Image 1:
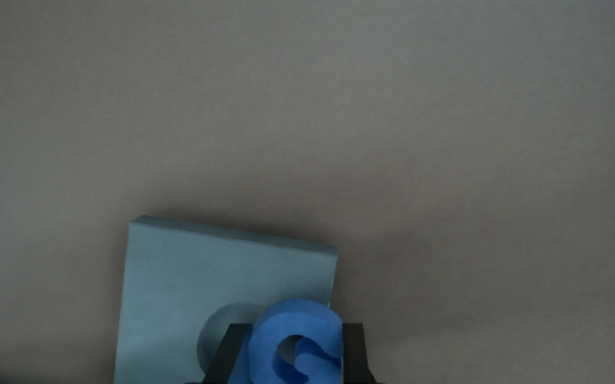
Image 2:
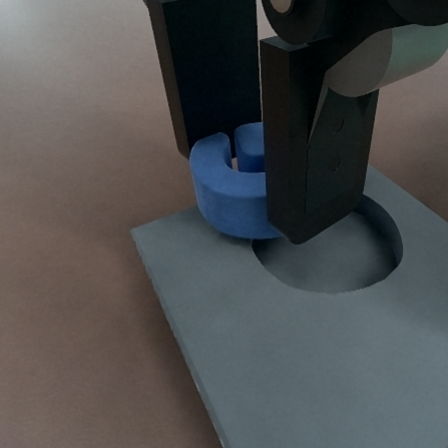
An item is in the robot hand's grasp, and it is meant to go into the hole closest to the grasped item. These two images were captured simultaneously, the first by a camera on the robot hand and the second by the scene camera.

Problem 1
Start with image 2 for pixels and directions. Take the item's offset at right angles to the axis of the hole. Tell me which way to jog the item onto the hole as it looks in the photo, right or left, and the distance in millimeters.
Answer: Right, 14.9 millimeters
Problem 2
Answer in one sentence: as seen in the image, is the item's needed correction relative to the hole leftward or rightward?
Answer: Its needed correction is rightward.
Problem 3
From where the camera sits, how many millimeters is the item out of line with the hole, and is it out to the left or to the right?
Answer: 14.9 mm, to the left
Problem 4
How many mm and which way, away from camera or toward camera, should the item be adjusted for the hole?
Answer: 10.7 mm toward the camera.
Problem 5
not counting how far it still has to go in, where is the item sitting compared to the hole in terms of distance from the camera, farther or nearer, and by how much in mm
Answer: farther, 10.7 mm
